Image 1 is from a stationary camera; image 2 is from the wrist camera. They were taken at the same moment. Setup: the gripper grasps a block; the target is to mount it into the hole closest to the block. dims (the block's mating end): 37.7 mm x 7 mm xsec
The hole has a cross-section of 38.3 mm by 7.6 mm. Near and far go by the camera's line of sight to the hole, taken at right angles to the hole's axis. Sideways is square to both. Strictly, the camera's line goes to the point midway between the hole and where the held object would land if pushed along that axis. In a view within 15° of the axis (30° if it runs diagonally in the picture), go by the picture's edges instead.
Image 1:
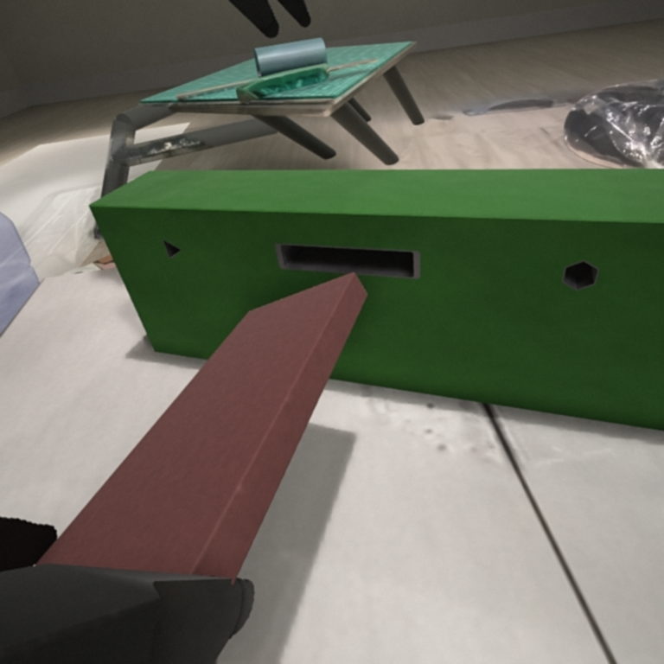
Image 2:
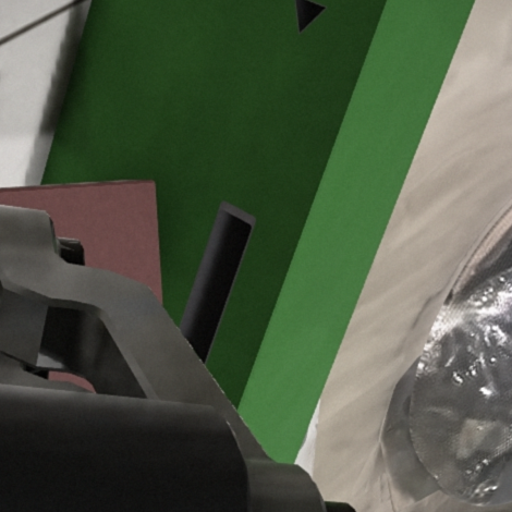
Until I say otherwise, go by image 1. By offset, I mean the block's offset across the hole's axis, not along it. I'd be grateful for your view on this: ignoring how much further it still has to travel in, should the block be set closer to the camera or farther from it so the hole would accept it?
closer
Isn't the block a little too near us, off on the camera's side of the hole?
No
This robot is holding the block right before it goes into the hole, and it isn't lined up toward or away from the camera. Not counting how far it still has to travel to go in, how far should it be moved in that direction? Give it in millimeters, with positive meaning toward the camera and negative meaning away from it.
+7 mm
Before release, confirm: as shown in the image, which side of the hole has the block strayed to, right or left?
Left
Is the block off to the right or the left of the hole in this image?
The left
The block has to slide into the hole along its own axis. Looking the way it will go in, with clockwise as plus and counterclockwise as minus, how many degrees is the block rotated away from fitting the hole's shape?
-25°
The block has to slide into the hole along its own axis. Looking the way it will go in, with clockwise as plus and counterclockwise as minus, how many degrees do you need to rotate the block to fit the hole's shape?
+25°
